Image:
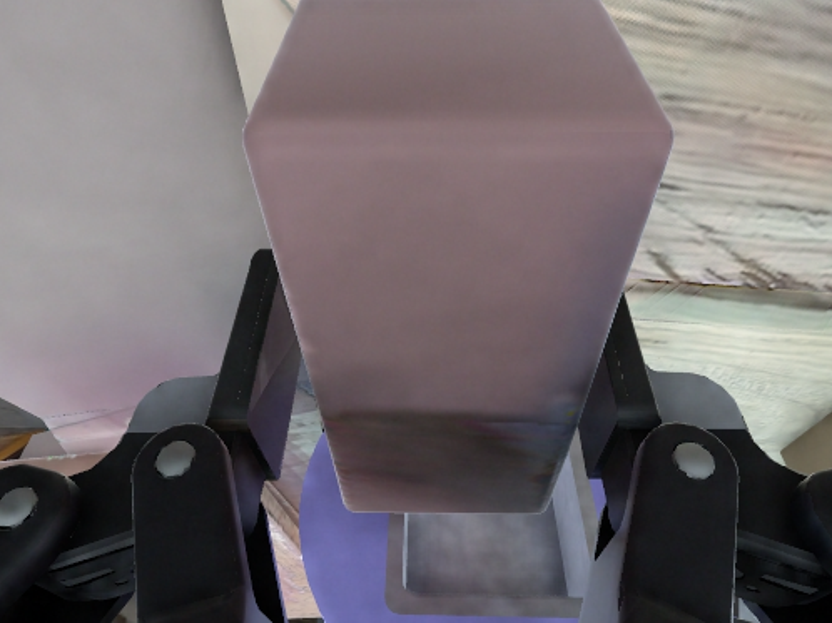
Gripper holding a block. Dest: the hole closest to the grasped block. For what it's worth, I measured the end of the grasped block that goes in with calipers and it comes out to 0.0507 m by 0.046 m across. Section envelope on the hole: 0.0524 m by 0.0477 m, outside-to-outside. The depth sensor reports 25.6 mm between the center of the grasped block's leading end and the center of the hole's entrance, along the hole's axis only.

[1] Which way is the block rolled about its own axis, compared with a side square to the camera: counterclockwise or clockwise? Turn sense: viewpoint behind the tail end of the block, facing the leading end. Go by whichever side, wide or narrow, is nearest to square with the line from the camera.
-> counterclockwise

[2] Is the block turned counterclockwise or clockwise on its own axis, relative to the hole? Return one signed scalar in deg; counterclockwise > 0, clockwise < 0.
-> 0

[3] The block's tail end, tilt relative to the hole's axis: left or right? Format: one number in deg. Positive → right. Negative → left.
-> 0

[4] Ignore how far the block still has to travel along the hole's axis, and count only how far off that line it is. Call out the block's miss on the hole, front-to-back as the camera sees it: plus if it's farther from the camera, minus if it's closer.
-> +5.5 mm

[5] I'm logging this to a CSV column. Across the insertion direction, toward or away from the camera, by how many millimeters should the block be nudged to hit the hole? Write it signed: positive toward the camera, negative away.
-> 5.5

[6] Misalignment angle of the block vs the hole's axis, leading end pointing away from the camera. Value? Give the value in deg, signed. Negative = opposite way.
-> +1

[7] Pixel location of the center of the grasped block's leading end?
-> (442, 419)

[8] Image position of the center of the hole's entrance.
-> (491, 493)

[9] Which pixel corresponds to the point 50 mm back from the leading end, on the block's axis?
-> (448, 278)

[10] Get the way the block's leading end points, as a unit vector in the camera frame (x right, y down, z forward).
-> [0.01, 0.68, 0.73]

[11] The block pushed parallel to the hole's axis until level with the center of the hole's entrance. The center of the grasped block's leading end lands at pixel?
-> (440, 467)
